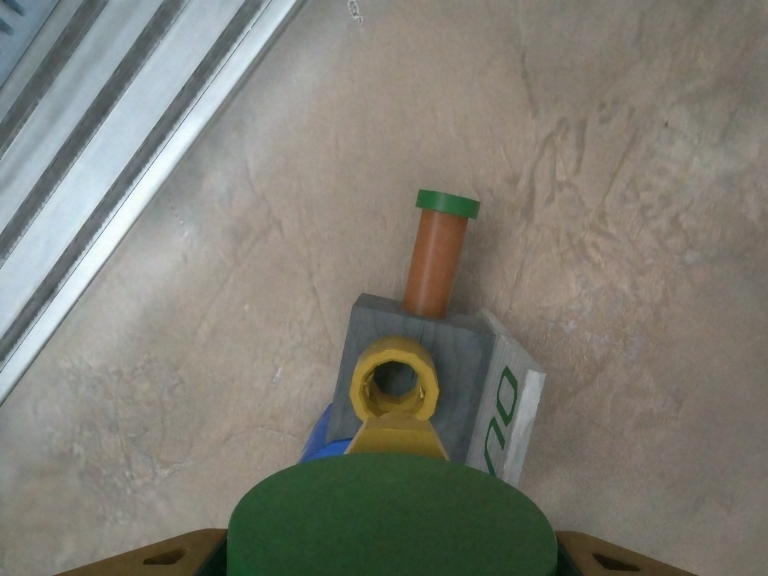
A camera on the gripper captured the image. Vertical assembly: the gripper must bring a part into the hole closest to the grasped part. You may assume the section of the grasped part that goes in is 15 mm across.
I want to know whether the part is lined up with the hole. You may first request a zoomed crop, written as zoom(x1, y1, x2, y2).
zoom(250, 290, 530, 570)
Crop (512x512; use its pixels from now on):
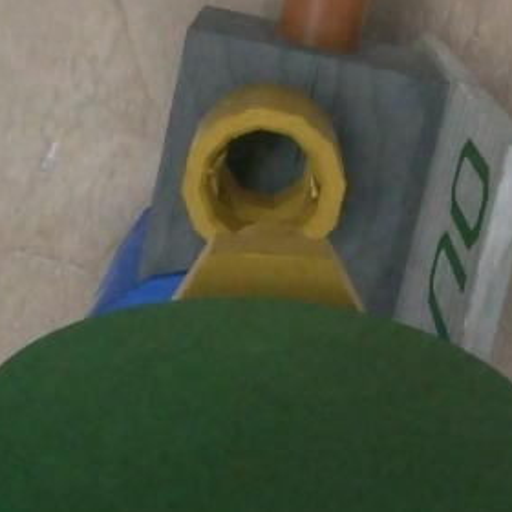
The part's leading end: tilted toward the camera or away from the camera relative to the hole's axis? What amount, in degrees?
away, 2 degrees
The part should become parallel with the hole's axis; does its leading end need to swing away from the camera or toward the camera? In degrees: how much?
toward, 2 degrees
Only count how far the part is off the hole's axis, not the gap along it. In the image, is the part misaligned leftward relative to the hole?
No
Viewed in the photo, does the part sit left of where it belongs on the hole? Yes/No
No
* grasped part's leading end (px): (270, 267)
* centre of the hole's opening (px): (263, 188)
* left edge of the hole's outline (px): (202, 182)
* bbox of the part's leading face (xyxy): [221, 219, 320, 315]
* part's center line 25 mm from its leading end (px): (266, 342)
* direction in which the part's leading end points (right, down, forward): [0.05, -0.08, 1.00]
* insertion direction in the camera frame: [0.05, -0.12, 0.99]
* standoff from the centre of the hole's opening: 35.4 mm
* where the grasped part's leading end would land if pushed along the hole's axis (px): (275, 189)
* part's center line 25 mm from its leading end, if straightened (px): (266, 350)
